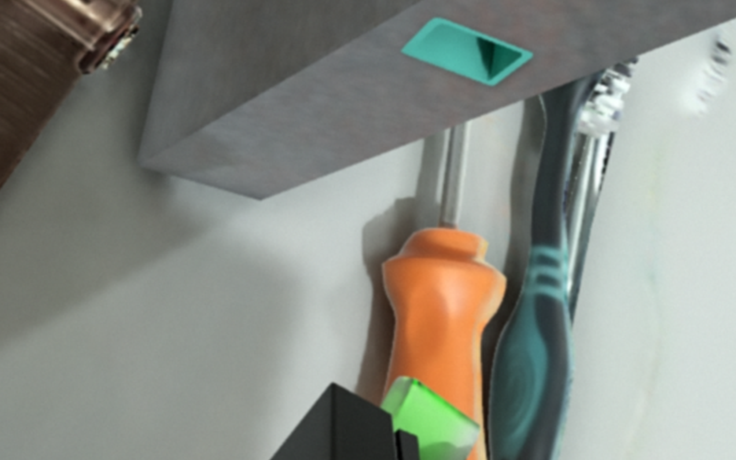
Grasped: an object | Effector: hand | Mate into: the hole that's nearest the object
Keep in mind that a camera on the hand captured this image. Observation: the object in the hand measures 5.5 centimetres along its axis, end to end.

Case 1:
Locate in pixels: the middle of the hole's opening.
(466, 53)
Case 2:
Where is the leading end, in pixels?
(440, 396)
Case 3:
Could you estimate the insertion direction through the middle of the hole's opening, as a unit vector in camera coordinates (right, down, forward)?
[0.17, -0.95, 0.26]
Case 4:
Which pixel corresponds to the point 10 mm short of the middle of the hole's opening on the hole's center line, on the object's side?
(452, 141)
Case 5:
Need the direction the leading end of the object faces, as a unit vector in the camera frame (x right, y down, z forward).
[0.48, -0.84, 0.26]
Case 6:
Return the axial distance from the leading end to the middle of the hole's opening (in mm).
36 mm
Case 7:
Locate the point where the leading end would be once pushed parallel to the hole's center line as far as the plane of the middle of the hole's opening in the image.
(492, 59)
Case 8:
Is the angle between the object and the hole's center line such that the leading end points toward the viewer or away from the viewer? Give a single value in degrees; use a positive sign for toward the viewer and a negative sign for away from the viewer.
-2
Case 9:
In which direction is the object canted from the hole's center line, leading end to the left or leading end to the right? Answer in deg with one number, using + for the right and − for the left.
+19
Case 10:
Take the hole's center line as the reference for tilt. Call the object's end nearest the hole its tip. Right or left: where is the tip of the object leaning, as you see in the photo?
right
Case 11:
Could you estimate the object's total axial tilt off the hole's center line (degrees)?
19°
